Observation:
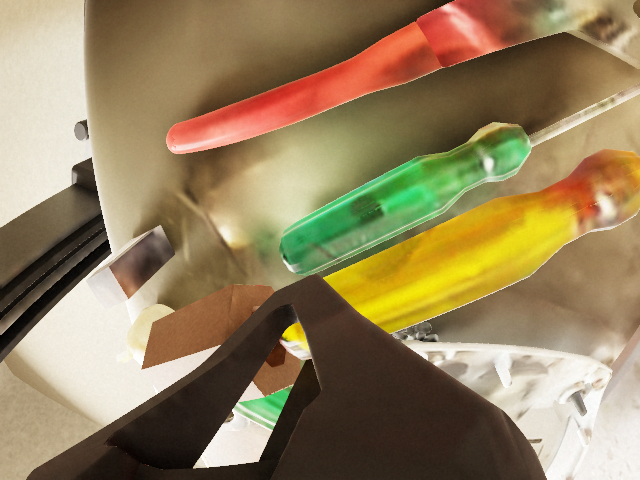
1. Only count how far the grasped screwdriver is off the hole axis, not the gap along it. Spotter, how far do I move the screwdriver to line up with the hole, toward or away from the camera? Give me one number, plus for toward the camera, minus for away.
-6.1 mm
